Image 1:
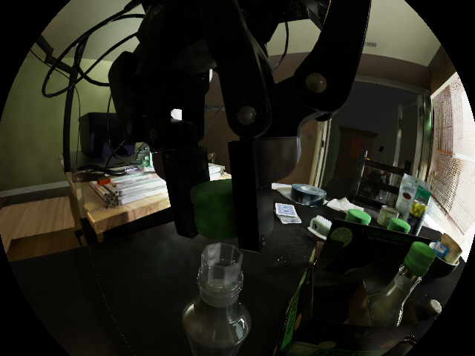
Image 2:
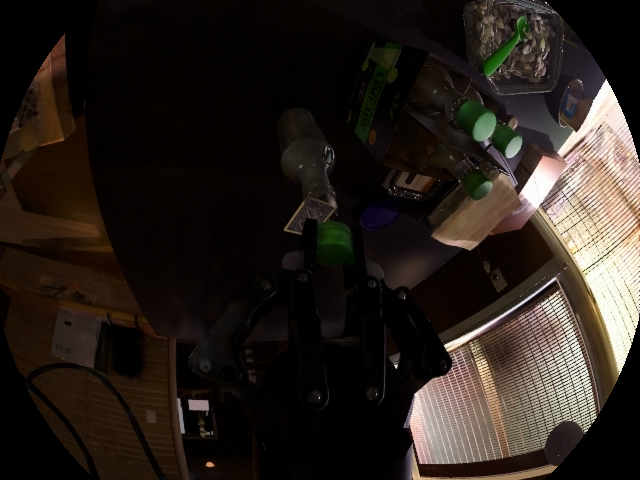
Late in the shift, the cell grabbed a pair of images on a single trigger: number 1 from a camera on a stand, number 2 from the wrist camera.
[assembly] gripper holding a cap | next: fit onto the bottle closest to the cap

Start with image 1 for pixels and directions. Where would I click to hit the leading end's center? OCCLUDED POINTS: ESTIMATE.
(226, 224)
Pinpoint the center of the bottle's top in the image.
(222, 254)
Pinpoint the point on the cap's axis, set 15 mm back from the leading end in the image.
(222, 191)
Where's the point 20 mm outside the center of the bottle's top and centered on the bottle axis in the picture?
(226, 218)
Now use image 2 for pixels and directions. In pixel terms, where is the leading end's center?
(330, 233)
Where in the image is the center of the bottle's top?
(324, 214)
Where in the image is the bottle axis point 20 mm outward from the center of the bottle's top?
(331, 236)
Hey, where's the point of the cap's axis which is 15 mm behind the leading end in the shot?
(331, 252)
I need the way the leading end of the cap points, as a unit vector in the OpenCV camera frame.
[0.00, -0.80, 0.60]
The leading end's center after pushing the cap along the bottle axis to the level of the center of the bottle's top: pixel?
(325, 214)
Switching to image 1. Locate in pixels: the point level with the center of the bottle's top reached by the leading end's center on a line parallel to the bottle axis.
(222, 254)
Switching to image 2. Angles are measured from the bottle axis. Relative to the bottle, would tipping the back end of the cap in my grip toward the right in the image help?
Yes
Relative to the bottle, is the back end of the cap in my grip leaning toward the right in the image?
No
